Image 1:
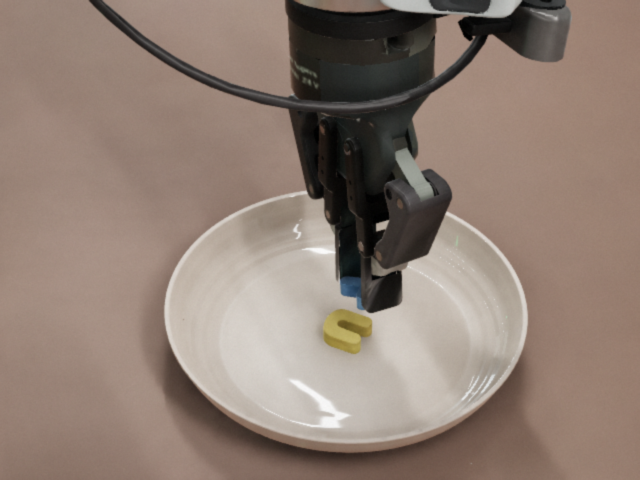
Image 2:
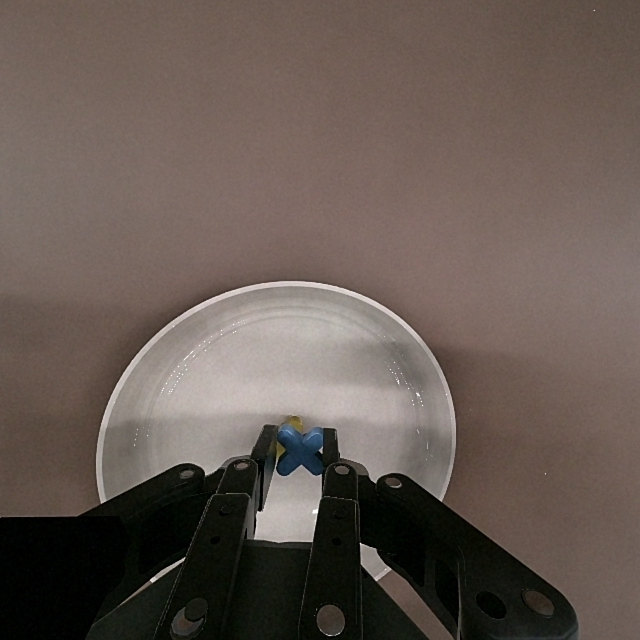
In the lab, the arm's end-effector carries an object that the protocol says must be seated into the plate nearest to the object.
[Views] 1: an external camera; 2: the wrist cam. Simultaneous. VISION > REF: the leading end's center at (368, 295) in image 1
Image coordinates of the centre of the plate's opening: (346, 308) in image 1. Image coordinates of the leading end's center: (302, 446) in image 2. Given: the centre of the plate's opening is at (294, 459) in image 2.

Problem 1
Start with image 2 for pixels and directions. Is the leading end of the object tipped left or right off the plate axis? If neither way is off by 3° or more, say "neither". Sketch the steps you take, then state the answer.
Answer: Leading end at (302, 446)
10 mm back along its center line: (300, 456)
If it were straight, that would be at (303, 456)
The difference has a component of 3.4 px left
At about 2.03 px/mm, that's 3.4 / 2.03 = 1.7 mm
Its rear end leans asin(1.7 / 10) = 10° that way, so its leading end points right
So: Right

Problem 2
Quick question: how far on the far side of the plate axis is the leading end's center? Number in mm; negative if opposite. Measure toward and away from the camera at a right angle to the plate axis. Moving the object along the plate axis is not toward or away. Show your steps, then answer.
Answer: Image 2: leading end at (302, 446), plate at (294, 459)
Image 1: leading end at (368, 295), plate at (346, 308)
Let g be the gap along the axis, d the offset away from image 2's camera, and s the offset to the right in image 2
s ≈ 5.3 mm
In image 2 it looks -5.6 mm out along the axis: 0.53 g + 0.85 d - 0.02 s = -5.6
In image 1 it looks 7.5 mm out along the axis: 0.72 g - 0.44 d - 0.54 s = 7.5
Solving: g = 7.6 mm, d = -11.2 mm
So: -11.2

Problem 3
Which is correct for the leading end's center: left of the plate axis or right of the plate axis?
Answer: Right
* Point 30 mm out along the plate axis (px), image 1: (347, 268)
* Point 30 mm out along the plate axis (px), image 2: (298, 496)
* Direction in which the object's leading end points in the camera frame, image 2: [0.02, -0.08, 1.00]
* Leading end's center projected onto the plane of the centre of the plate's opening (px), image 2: (300, 438)
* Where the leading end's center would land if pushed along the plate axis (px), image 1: (368, 305)
